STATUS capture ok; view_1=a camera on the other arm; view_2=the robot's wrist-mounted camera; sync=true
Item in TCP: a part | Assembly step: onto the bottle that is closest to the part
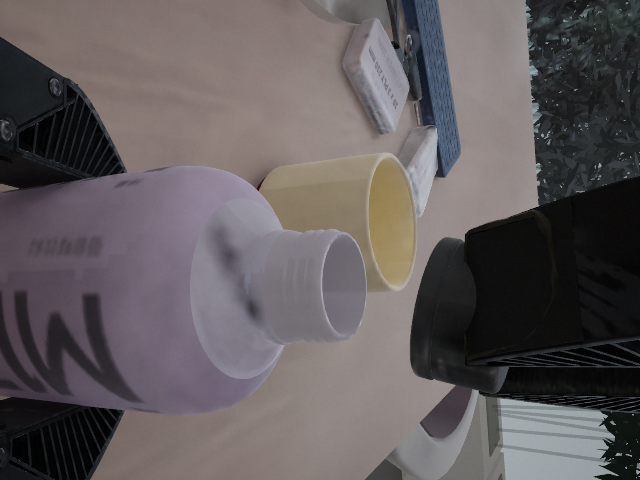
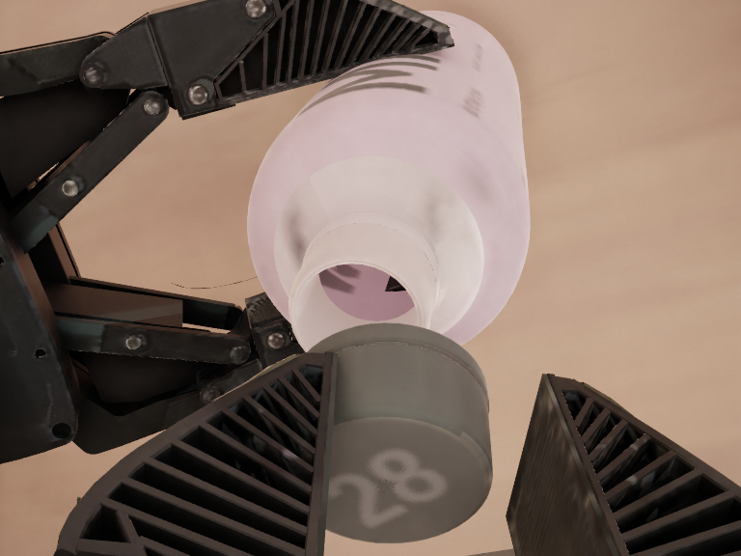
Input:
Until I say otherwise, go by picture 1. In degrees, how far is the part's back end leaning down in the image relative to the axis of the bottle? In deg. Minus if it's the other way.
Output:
12.5
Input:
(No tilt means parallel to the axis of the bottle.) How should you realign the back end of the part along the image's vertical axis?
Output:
Tilt it up
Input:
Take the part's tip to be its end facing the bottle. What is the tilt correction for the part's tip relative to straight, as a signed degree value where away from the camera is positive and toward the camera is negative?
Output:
+4.4°
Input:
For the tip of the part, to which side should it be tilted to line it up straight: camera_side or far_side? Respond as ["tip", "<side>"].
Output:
["tip", "far_side"]
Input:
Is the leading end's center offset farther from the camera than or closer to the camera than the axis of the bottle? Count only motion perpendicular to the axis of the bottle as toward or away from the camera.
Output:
farther
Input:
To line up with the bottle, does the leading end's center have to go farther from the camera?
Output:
no
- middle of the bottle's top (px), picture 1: x=345, y=285
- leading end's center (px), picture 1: x=432, y=305
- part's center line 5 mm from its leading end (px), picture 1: x=454, y=311
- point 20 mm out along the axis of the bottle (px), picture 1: x=432, y=284
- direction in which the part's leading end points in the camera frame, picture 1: [-0.89, -0.18, 0.42]
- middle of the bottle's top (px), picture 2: x=356, y=320
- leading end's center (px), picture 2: x=387, y=395
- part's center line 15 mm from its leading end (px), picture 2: x=386, y=473
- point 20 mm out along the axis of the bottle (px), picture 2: x=334, y=384
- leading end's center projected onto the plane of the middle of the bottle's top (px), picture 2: x=400, y=338
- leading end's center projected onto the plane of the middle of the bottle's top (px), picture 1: x=358, y=305
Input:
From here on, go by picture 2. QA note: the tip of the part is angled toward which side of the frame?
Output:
Left
